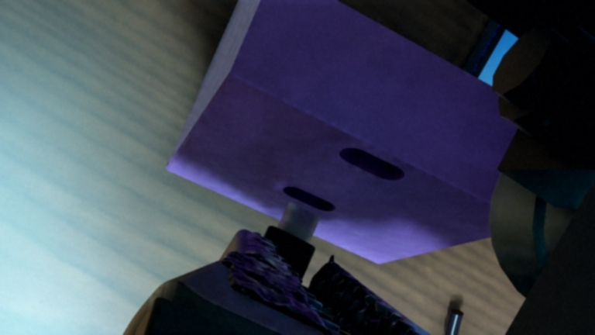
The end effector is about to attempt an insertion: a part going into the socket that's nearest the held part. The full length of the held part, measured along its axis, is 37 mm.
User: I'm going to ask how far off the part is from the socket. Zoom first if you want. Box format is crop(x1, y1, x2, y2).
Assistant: crop(250, 140, 380, 270)
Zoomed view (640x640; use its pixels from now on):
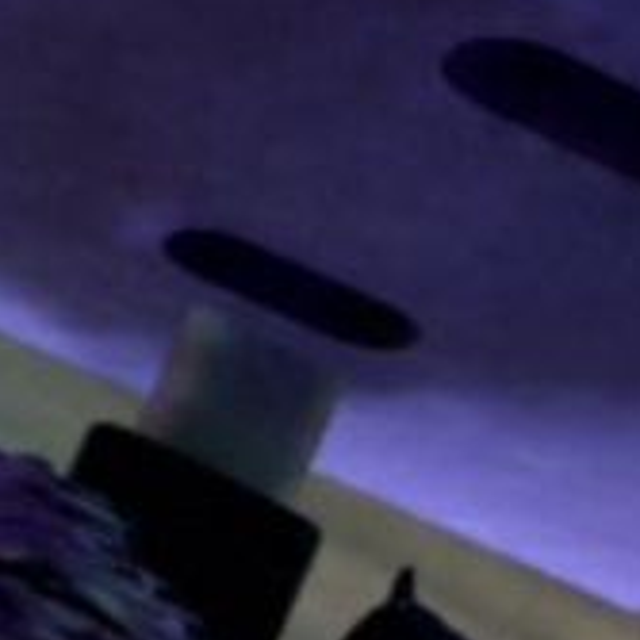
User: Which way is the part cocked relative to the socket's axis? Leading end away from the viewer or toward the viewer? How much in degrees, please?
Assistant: 8 deg toward
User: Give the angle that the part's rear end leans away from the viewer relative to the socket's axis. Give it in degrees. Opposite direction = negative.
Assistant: 8
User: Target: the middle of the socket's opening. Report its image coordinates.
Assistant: (291, 290)
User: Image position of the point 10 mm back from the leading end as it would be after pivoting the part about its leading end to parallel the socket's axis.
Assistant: (201, 546)
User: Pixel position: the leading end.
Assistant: (269, 345)
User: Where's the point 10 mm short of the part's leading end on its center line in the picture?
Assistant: (178, 543)
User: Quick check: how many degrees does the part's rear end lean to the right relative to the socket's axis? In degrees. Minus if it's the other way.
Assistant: -6
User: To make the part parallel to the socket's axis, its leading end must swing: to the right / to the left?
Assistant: Left
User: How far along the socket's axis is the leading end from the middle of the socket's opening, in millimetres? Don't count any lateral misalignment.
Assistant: 4 mm
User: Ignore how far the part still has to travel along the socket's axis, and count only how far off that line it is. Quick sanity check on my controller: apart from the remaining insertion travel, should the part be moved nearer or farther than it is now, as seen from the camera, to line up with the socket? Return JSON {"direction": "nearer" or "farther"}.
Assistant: {"direction": "farther"}
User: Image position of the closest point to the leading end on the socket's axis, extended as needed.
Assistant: (267, 361)
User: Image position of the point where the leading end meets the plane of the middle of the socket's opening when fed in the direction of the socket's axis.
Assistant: (293, 273)
